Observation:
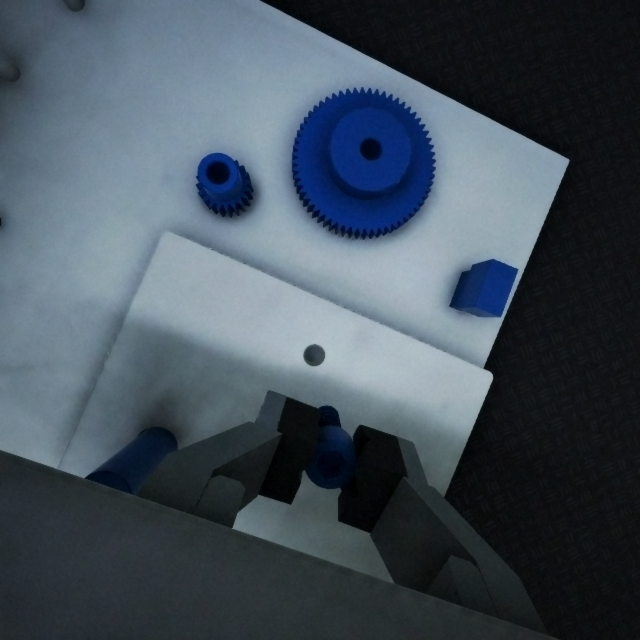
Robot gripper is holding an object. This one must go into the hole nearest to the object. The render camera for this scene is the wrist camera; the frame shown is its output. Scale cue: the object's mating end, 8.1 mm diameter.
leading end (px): (326, 416)
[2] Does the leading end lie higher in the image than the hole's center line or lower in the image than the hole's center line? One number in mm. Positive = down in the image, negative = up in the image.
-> 16
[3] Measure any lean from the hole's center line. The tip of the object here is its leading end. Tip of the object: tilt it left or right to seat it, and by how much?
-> Left by 4°
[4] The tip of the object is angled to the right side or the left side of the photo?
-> It is angled to the right side.
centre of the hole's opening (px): (314, 355)
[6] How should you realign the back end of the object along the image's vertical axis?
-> Tilt it up
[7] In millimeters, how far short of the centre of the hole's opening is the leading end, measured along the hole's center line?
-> Unclear when looking along the axis: probably 25 to 39 mm. A look from the side would help.
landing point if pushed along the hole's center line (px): (318, 394)
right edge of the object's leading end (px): (339, 416)
